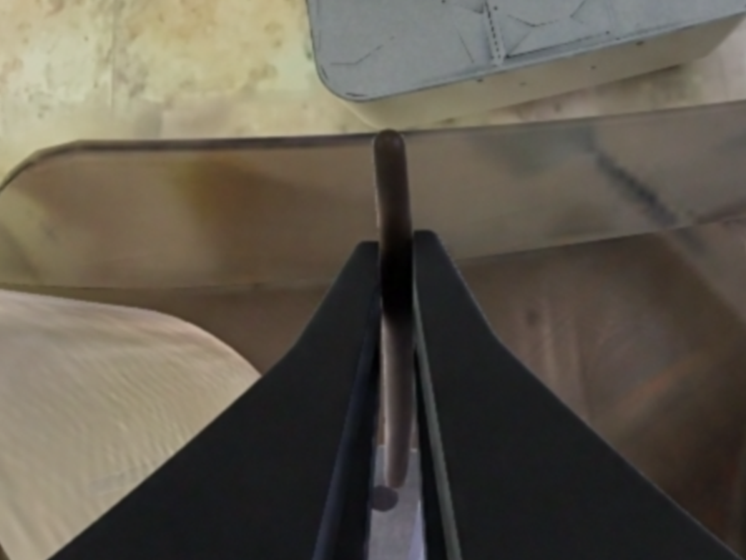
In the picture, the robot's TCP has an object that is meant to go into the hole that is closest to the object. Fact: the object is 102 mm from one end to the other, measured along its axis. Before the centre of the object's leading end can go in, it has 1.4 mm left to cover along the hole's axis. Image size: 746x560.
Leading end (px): [396, 483]
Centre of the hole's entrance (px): [382, 498]
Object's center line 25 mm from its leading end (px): [394, 431]
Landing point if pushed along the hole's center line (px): [396, 485]
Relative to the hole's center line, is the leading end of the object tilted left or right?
Left
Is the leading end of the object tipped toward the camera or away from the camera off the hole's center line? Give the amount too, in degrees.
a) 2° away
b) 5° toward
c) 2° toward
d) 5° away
a
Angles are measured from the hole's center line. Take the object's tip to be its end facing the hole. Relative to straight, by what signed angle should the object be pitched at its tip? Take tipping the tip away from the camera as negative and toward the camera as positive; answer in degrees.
+2°
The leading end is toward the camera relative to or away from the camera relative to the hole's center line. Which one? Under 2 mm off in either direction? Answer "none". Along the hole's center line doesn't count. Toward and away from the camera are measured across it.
Away
